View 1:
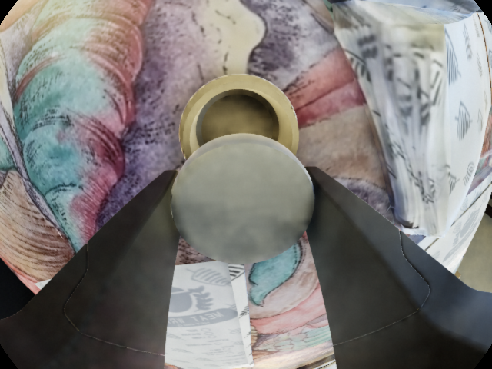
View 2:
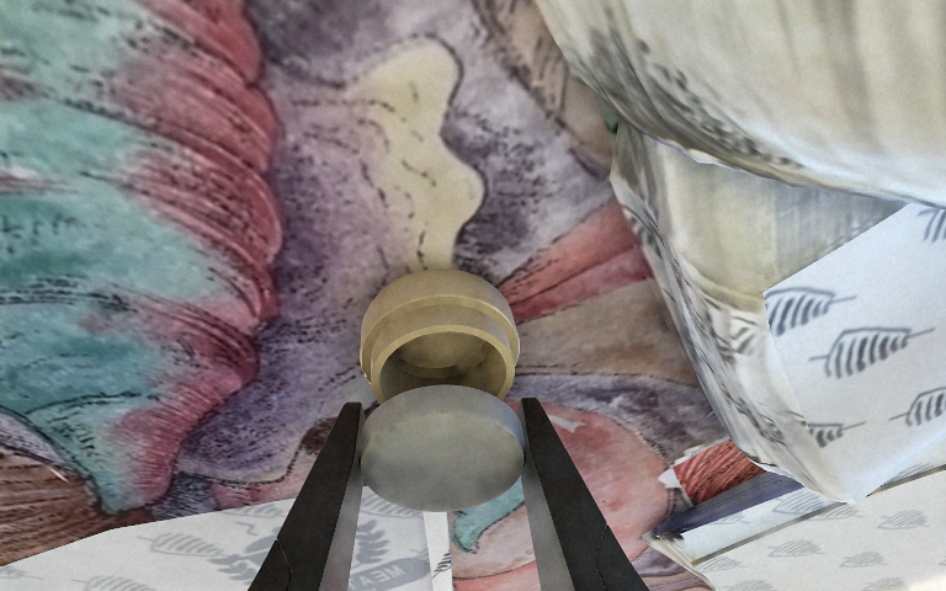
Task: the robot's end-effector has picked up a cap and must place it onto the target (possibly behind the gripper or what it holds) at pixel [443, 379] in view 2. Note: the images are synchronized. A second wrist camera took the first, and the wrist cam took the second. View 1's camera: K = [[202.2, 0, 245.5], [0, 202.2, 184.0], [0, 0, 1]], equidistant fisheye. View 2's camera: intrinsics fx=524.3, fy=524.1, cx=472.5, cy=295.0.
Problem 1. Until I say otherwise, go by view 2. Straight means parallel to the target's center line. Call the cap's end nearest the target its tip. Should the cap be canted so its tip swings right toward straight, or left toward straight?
Left
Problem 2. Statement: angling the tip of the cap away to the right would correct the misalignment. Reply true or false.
false
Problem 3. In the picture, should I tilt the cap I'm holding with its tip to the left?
Yes
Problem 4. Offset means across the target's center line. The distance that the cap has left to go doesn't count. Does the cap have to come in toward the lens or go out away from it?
in
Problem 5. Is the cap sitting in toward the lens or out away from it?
out
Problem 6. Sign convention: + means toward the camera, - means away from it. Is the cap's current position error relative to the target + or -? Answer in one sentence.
The error is -.
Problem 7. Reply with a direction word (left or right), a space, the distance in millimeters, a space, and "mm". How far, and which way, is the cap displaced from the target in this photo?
left 1.7 mm
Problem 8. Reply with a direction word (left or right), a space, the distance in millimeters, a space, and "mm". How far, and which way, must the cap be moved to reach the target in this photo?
right 1.7 mm
